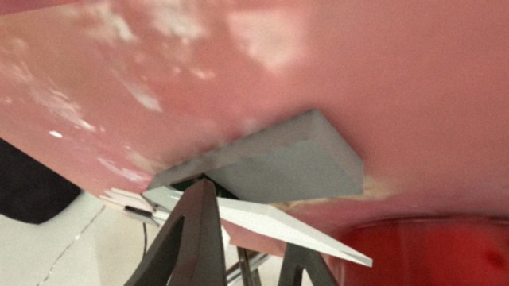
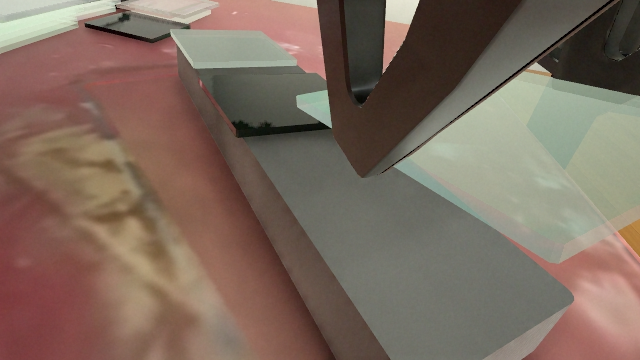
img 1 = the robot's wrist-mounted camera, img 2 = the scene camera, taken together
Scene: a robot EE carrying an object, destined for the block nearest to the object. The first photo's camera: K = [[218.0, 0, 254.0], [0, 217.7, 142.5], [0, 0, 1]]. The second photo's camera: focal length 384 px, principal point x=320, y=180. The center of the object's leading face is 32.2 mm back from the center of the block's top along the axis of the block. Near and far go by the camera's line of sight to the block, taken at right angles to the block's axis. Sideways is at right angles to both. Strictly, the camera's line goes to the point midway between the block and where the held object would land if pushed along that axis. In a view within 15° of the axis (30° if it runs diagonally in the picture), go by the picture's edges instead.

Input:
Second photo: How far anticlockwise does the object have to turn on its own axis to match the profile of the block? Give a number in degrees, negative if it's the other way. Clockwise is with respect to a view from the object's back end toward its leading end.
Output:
1
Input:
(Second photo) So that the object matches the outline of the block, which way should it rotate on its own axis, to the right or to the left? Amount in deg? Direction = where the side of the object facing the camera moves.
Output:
Right, 1°
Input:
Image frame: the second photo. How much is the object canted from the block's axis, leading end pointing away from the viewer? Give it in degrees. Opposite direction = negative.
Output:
-1
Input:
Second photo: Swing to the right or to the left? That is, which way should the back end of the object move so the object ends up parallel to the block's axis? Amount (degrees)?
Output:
Right, 12°
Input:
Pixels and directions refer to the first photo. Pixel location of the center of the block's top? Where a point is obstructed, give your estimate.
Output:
x=272, y=181
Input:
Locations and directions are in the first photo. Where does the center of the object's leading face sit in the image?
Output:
x=262, y=221
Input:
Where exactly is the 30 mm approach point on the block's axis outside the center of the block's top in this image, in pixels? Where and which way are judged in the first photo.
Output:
x=261, y=228
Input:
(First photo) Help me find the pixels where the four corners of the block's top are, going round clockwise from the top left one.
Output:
x=201, y=172, x=315, y=136, x=365, y=193, x=250, y=205
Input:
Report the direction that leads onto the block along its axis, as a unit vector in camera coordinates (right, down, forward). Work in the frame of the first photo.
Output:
[0.27, -0.76, 0.59]
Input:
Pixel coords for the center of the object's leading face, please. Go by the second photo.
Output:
x=498, y=121
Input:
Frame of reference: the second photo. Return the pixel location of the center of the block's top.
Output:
x=383, y=206
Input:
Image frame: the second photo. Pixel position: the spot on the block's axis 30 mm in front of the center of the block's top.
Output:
x=412, y=109
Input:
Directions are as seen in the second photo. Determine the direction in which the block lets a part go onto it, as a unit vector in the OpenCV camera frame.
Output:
[-0.15, 0.82, 0.56]
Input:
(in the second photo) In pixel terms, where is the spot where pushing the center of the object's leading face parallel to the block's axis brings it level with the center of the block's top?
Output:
x=451, y=226
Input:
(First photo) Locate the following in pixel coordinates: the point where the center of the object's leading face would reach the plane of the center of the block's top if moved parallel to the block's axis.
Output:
x=276, y=166
